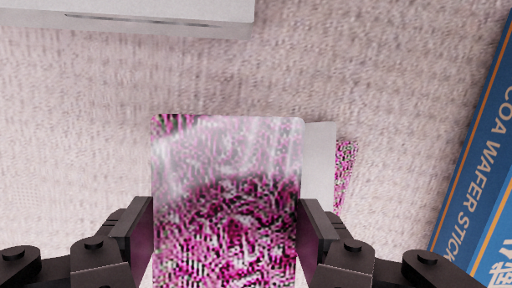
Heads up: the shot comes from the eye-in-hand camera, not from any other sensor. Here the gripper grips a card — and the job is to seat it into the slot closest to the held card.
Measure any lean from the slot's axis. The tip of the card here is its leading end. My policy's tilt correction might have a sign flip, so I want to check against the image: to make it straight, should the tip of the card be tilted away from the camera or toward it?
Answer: The tip should be tilted away from the camera.

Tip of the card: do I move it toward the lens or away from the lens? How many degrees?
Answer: Away from the lens, 13°

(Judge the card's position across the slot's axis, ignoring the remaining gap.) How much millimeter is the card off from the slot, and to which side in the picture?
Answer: 33 mm to the right

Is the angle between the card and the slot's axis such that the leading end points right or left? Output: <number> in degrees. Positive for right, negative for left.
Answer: -3

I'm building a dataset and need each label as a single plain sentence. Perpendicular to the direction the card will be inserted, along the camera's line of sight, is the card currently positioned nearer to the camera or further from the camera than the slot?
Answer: It is positioned nearer to the camera.

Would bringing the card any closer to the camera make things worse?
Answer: Yes
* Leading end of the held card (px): (228,115)
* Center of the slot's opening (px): (145,21)
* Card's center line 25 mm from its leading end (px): (227,180)
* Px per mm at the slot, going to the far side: 0.8
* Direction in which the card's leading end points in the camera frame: [0.03, -0.98, -0.20]
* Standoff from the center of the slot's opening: 35 mm
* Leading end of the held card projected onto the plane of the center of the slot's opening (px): (233,20)
